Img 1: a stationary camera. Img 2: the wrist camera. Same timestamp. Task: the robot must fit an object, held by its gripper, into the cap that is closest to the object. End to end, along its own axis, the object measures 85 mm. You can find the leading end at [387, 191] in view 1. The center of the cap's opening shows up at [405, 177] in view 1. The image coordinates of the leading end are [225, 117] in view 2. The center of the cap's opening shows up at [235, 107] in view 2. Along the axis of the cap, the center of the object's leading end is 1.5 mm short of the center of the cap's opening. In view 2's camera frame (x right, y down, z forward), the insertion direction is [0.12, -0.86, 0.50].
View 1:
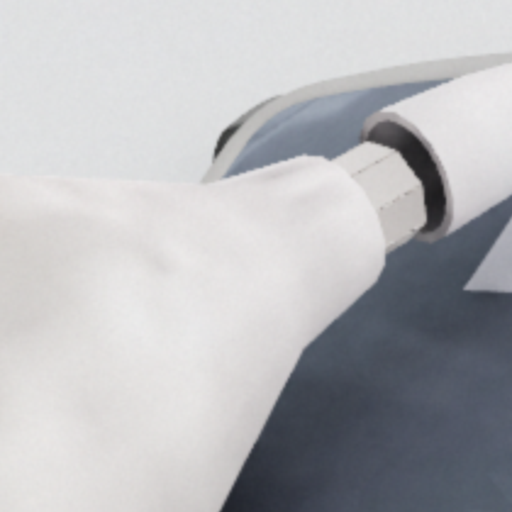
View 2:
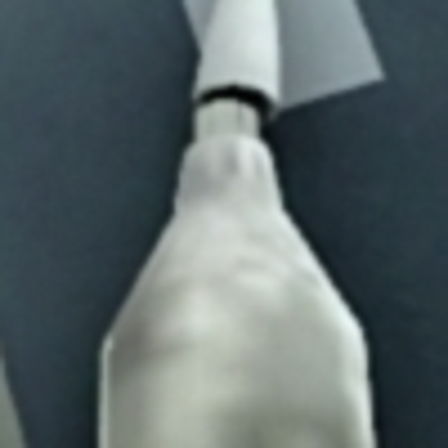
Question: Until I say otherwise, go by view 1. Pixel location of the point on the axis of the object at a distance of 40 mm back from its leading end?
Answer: [107, 352]

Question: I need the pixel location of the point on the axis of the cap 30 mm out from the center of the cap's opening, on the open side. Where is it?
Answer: [184, 290]

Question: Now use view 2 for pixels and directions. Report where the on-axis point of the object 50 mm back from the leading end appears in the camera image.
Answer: [233, 368]

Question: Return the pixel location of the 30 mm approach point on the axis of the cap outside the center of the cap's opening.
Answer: [222, 252]

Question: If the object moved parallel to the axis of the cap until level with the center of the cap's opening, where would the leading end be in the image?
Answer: [226, 111]

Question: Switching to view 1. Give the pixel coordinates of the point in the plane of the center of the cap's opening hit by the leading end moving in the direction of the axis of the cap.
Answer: [397, 186]

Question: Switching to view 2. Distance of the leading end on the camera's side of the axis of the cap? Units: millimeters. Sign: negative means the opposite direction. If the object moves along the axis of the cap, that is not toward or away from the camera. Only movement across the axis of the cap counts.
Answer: -1.6

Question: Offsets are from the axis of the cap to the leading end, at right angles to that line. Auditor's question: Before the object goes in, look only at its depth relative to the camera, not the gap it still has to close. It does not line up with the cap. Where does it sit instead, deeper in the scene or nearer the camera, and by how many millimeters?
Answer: Deeper in the scene, 1.6 mm

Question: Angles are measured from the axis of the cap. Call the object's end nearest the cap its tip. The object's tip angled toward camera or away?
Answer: away

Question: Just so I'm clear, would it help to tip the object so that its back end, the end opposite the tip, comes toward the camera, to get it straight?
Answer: No

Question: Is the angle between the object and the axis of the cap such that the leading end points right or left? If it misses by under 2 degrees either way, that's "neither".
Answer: Left
